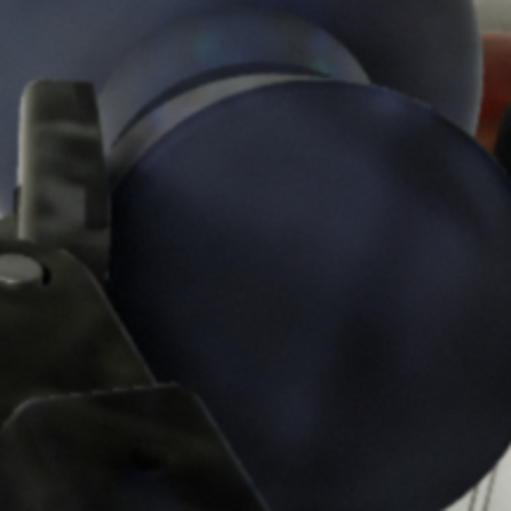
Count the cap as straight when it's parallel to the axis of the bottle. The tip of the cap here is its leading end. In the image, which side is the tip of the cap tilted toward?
Left

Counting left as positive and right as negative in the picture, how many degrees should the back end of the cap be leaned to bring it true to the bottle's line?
6.9°

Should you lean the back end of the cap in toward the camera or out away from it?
away
